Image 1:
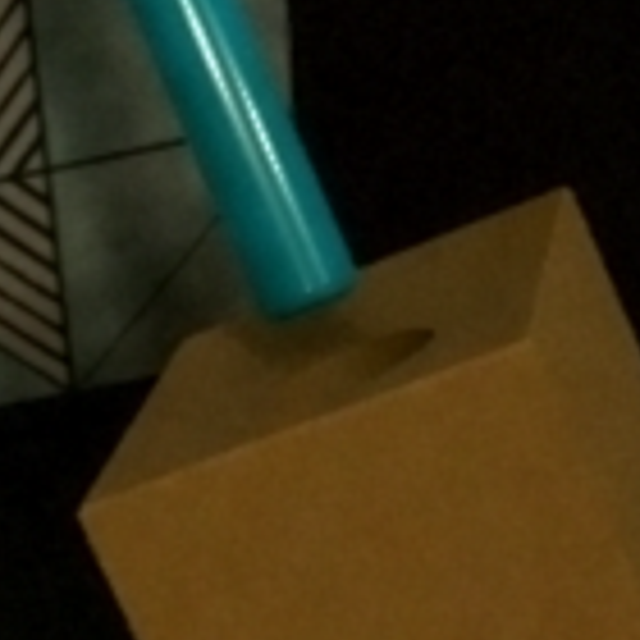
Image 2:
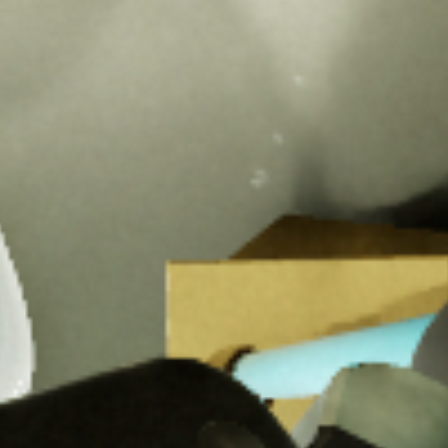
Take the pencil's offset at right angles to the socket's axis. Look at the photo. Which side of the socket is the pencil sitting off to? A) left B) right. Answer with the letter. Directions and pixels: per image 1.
A
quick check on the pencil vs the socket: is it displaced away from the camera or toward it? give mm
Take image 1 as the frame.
away from the camera, 3 mm
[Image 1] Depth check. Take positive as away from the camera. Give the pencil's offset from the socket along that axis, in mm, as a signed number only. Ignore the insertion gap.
+3
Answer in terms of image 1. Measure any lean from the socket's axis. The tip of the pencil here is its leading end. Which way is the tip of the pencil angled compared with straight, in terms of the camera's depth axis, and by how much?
Toward the camera, 18.3°
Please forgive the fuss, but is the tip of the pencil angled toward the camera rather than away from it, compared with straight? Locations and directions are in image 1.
Yes
